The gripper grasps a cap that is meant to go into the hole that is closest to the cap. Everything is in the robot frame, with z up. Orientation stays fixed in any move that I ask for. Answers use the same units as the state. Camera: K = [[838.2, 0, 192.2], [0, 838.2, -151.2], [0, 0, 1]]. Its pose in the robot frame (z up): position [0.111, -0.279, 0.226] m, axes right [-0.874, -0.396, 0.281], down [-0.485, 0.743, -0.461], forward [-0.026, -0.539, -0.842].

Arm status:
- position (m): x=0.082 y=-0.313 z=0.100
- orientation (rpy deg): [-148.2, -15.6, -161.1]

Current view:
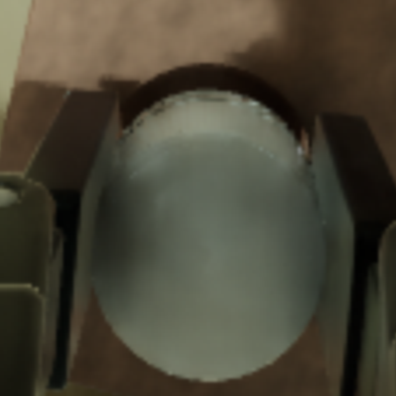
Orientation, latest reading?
[-148.2, -15.6, -161.1]
